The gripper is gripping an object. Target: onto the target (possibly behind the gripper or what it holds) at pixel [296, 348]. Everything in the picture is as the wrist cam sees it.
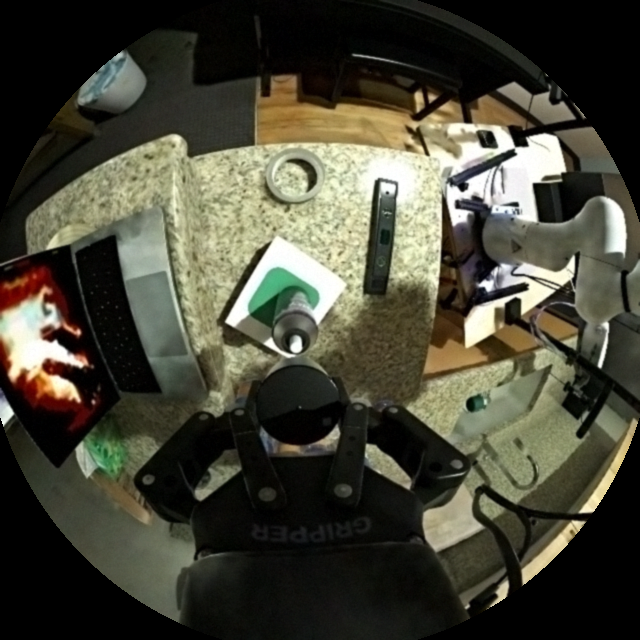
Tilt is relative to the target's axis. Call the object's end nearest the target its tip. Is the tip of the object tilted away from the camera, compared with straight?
Yes
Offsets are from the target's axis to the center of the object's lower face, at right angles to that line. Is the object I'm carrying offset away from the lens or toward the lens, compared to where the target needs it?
It's offset away from the lens.
